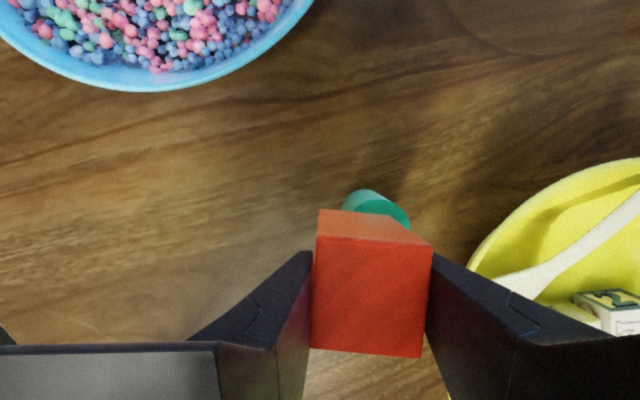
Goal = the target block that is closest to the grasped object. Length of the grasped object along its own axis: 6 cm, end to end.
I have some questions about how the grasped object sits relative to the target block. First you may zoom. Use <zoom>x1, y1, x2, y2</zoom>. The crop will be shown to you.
<zoom>260, 120, 500, 360</zoom>
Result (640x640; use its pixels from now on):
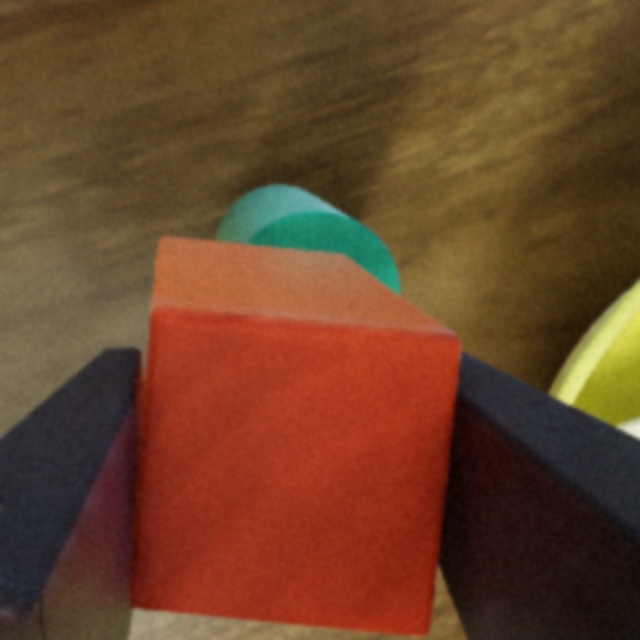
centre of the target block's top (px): (314, 295)
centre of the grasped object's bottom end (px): (245, 338)
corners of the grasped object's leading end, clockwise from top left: (158, 235), (348, 250), (331, 440), (143, 425)
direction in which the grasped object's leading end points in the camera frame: [0.01, -0.08, 1.00]
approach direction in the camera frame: [0.01, -0.09, 1.00]
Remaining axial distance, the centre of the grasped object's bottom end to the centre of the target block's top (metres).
Hard to tell from nearly end-on: about 0.0090 to 0.0270 m. A look from the side would help.
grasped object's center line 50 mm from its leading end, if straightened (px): (285, 442)
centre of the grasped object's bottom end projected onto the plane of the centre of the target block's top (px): (239, 322)
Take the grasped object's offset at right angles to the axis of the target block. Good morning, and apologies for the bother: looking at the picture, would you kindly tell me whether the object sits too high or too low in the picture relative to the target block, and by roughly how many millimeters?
Too low, by 4.5 mm
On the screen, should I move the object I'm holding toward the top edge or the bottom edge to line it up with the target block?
top
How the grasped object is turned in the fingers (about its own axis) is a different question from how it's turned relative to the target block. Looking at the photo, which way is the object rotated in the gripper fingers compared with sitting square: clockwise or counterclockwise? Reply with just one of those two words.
clockwise
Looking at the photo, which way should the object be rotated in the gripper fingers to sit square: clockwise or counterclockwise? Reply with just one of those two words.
counterclockwise
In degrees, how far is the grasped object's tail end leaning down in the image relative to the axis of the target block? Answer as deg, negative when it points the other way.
0
